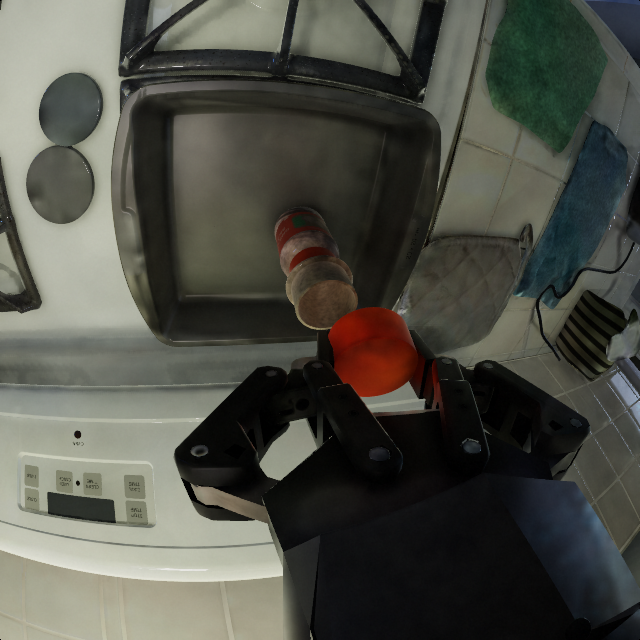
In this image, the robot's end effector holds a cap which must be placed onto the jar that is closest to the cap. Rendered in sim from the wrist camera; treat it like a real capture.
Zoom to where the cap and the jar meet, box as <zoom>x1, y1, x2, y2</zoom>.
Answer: <zoom>250, 220, 430, 400</zoom>
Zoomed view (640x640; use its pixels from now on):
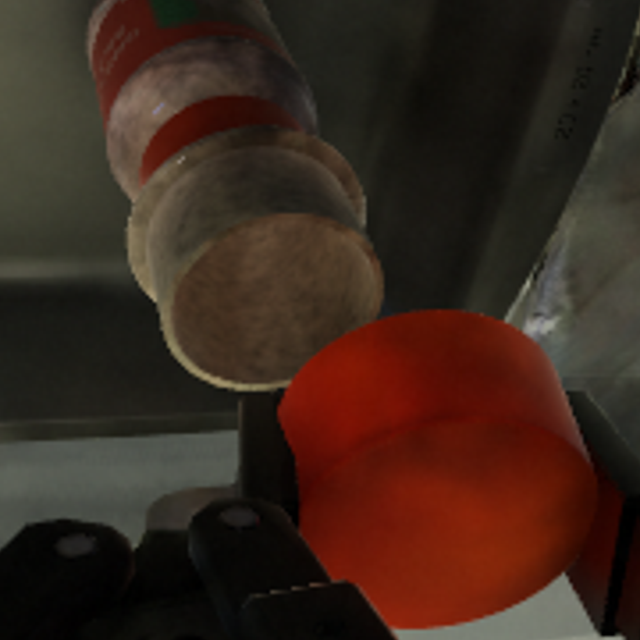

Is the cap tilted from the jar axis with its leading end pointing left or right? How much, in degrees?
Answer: right, 8°

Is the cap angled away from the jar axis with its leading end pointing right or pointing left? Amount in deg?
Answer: right, 8°

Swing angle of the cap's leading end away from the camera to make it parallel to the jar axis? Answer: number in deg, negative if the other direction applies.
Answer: -4

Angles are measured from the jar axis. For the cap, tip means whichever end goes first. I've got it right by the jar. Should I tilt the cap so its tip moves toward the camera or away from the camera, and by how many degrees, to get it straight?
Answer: Tip toward the camera, 4°

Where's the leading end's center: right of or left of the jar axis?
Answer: right

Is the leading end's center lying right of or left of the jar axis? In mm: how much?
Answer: right, 14.0 mm

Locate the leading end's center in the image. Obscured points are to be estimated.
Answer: (419, 423)

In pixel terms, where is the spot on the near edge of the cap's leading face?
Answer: (381, 316)

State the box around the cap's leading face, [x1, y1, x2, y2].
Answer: [273, 308, 560, 519]

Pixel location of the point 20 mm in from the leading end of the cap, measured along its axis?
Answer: (443, 525)

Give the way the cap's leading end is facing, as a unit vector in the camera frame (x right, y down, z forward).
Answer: [-0.05, -0.65, 0.76]

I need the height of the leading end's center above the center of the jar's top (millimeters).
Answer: 33.9 mm

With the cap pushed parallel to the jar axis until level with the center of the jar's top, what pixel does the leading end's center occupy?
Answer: (355, 285)
